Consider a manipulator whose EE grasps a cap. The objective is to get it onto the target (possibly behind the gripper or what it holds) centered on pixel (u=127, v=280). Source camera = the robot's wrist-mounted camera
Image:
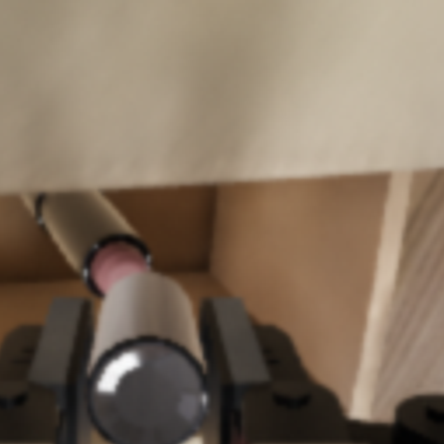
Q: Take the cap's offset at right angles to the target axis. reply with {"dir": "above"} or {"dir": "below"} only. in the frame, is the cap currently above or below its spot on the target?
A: {"dir": "below"}

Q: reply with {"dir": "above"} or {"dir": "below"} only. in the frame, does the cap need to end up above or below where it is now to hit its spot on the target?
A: {"dir": "above"}

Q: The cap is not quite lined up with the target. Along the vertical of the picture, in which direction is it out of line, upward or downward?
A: Downward

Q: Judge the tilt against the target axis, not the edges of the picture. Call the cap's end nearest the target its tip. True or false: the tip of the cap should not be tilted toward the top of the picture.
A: False

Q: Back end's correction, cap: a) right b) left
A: a
